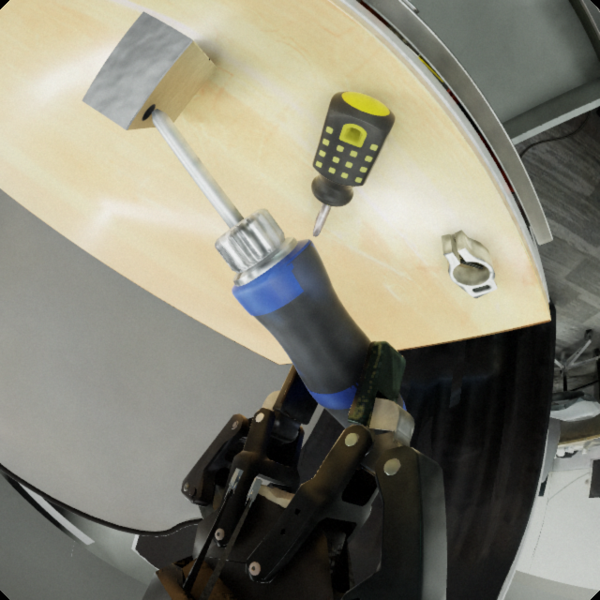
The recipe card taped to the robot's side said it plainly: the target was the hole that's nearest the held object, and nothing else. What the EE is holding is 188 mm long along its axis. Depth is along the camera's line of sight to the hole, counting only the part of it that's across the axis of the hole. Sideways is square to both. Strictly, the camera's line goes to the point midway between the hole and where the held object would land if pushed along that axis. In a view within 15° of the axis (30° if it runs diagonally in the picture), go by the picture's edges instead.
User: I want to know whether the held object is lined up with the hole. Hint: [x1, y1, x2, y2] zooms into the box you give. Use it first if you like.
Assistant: [130, 100, 230, 200]
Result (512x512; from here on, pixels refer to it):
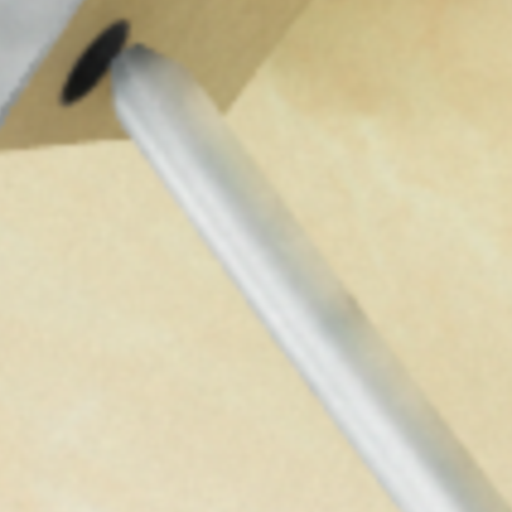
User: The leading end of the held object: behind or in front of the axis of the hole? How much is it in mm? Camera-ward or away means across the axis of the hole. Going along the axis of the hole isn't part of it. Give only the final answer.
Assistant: In front, 3.6 mm
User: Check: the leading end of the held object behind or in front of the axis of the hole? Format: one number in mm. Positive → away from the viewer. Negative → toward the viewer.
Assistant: -3.6
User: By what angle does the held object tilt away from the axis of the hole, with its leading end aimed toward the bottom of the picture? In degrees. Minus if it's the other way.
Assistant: -17
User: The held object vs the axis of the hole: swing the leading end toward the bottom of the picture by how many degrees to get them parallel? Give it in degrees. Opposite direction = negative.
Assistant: 17
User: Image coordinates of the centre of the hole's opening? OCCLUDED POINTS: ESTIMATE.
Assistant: (94, 63)
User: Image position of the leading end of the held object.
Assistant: (127, 56)
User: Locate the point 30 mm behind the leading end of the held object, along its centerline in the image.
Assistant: (328, 349)
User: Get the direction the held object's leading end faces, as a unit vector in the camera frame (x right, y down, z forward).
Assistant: [-0.54, -0.77, -0.33]
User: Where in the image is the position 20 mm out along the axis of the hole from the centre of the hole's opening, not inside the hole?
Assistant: (286, 195)
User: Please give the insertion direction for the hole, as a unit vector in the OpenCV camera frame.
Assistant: [-0.73, -0.51, -0.45]
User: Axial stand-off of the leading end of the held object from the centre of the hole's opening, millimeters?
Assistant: 3.2 mm
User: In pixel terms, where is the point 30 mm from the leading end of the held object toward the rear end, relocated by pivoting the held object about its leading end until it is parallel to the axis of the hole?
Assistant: (428, 269)
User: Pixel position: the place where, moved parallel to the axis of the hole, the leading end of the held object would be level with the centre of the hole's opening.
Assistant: (97, 36)
